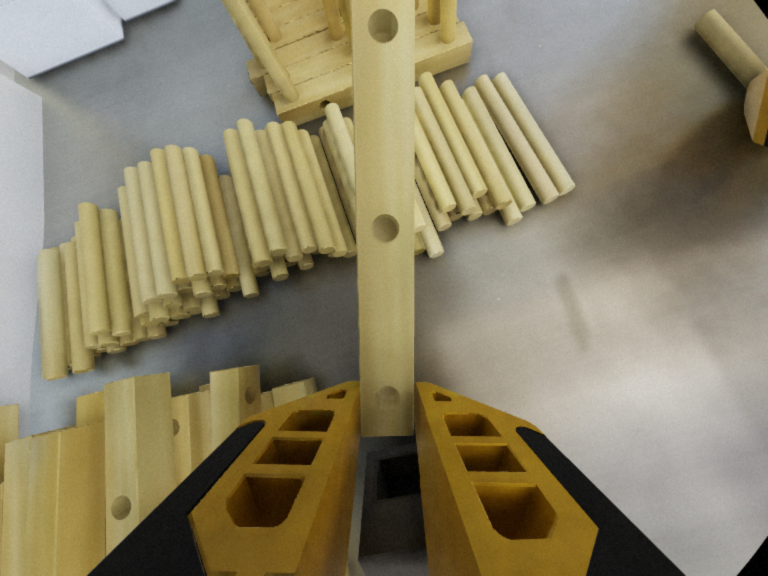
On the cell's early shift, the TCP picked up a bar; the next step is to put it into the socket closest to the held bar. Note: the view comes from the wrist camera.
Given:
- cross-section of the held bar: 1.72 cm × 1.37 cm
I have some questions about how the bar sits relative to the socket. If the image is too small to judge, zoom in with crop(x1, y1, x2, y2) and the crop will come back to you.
crop(190, 230, 520, 560)
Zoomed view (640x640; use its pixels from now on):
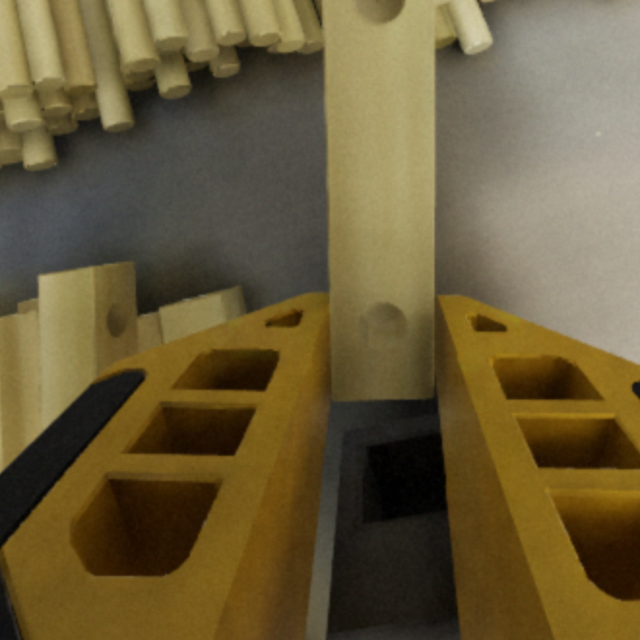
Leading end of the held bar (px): [381, 375]
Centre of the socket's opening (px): [409, 474]
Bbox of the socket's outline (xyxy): [361, 430, 463, 524]
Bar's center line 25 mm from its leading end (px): [380, 243]
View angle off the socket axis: 39°
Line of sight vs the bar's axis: 56°
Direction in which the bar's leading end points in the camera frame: [0.01, 0.99, 0.13]
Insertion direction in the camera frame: [0.27, 0.91, 0.31]
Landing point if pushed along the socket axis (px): [411, 460]
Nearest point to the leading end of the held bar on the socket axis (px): [378, 388]
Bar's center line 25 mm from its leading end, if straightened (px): [341, 262]

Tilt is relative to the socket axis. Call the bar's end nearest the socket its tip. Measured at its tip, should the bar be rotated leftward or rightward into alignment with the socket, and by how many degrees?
Rightward, 17°

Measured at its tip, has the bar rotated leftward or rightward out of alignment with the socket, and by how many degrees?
Leftward, 17°

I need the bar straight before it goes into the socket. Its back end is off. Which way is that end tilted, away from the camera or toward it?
Away from the camera.

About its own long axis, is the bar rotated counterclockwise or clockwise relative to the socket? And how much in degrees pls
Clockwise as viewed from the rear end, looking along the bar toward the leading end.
Counterclockwise, 4°

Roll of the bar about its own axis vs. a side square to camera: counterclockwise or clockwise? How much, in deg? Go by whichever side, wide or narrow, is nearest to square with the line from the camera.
Counterclockwise, 2°

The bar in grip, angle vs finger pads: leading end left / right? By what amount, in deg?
Right, 1°

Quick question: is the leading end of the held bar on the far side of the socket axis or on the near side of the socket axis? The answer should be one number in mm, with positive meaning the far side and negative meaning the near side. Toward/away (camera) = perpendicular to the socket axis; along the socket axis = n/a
2.4
